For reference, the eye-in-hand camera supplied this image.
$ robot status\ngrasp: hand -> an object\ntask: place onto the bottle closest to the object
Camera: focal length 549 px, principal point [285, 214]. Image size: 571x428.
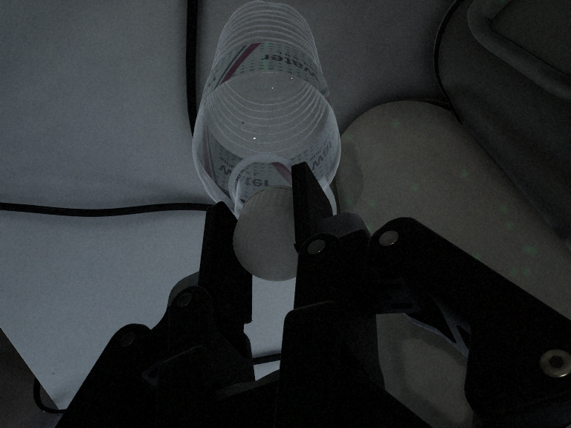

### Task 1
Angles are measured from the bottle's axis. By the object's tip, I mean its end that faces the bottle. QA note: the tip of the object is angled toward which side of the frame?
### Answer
Right
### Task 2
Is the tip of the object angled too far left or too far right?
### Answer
Too far right
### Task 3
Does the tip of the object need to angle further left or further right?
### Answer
Further left
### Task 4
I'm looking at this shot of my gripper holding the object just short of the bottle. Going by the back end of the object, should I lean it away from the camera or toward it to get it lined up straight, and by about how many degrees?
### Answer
Away from the camera, 9.5°
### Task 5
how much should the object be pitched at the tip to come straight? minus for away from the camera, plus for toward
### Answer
+9.5°
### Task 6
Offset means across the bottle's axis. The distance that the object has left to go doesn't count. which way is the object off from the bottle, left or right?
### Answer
right
